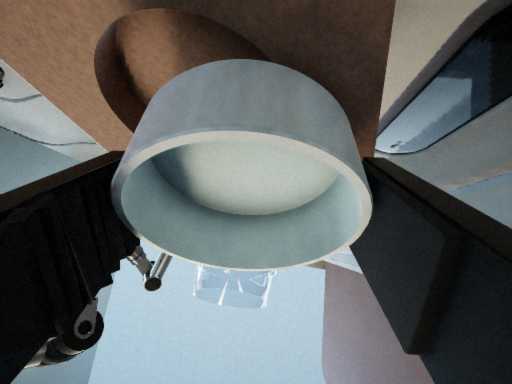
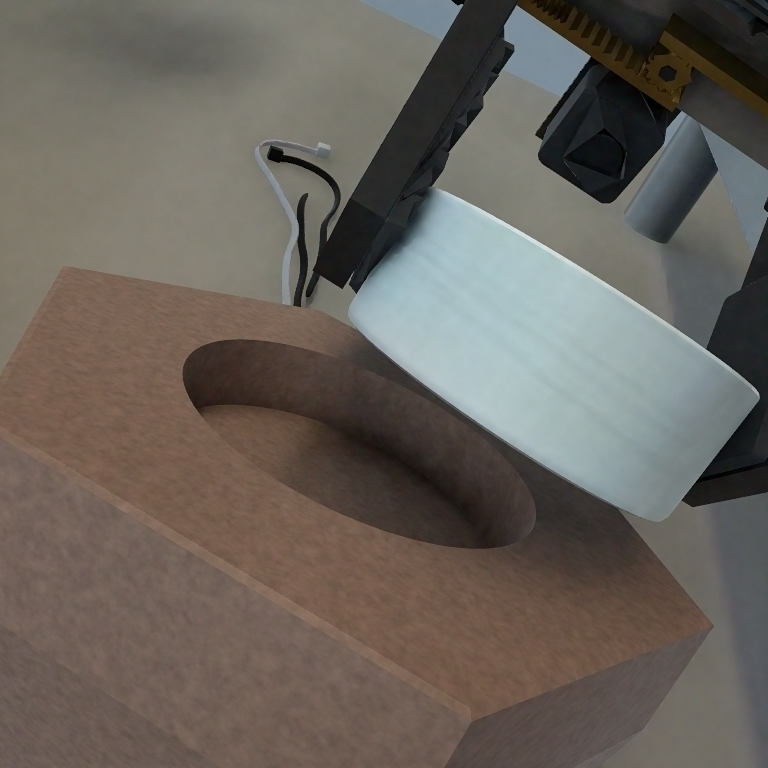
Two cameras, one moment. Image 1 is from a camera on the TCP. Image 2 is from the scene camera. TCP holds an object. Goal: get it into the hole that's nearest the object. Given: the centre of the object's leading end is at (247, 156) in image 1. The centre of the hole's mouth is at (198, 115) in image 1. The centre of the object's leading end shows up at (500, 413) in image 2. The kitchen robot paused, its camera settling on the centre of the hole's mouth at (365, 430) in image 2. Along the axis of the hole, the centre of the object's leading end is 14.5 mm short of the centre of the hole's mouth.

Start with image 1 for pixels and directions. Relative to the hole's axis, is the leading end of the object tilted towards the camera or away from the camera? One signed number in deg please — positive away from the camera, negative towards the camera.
10.0
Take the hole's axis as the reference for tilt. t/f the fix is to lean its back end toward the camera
false
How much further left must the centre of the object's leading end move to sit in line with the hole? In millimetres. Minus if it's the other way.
20.7
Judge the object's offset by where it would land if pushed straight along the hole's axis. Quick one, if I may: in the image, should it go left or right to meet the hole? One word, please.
left
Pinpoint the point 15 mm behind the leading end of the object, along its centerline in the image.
(244, 191)
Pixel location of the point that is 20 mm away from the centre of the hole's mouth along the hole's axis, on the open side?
(181, 158)
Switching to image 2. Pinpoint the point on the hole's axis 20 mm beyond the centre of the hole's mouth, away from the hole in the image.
(409, 338)
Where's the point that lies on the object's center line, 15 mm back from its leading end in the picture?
(545, 345)
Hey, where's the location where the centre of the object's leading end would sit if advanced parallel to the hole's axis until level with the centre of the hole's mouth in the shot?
(466, 477)
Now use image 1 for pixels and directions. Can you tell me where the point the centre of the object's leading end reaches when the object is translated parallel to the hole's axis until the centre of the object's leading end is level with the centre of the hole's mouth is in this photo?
(254, 125)
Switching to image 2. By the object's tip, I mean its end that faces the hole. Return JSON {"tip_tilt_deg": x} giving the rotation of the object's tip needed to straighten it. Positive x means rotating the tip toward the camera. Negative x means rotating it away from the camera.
{"tip_tilt_deg": -9.1}
